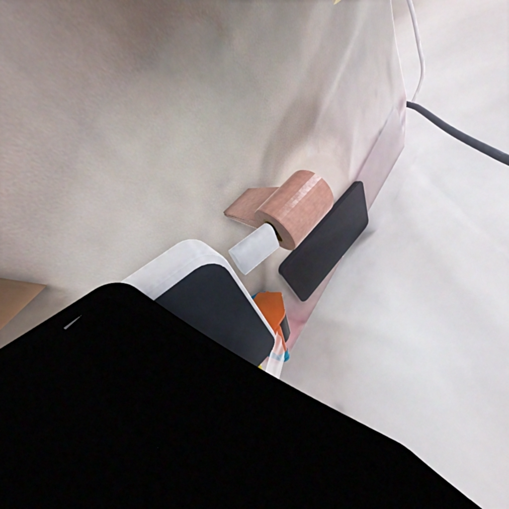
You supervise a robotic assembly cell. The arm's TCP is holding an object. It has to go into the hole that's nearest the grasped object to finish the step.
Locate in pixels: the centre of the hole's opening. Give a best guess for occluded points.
(273, 231)
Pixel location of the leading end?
(271, 235)
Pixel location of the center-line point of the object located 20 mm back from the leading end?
(240, 261)
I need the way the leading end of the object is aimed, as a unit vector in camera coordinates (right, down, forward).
[0.74, -0.61, 0.30]
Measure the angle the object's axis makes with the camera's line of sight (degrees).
64
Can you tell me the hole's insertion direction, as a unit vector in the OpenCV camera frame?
[0.68, -0.72, 0.17]
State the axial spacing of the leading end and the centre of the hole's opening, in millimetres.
5
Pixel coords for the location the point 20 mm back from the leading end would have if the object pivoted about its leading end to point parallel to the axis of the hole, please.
(243, 265)
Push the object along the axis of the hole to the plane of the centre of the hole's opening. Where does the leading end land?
(278, 228)
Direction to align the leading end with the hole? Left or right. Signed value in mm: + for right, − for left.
-1
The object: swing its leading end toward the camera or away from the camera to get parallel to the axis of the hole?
Toward
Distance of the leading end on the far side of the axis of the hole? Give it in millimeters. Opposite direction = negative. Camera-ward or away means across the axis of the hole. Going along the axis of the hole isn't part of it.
-8
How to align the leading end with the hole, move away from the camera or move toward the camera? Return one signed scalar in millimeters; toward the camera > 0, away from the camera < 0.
-8
